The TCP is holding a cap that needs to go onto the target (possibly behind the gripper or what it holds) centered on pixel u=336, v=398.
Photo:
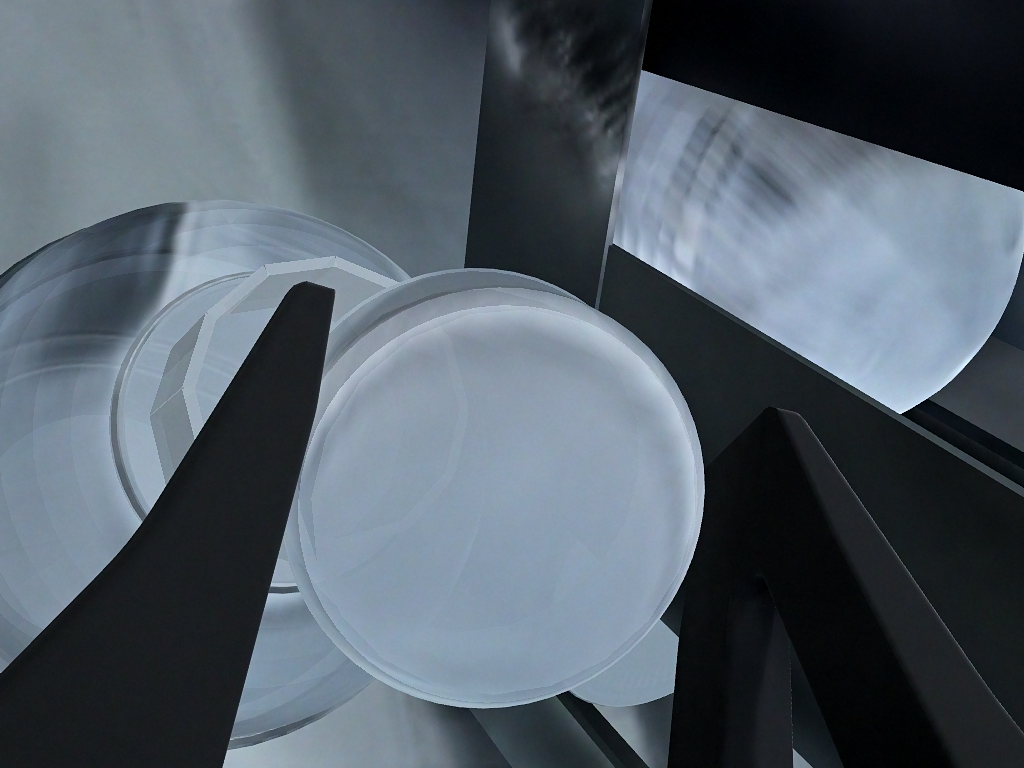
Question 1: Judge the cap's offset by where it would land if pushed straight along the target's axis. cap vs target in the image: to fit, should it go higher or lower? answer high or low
high
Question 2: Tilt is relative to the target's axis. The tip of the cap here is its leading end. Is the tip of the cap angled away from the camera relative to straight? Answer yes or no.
yes
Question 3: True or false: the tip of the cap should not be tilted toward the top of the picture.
True
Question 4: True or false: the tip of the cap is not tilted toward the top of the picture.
False
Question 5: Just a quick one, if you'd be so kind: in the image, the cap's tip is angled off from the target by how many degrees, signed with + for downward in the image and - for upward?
-12°
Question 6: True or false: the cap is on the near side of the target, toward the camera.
False
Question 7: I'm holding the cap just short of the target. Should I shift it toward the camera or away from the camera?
I should shift it toward the camera.
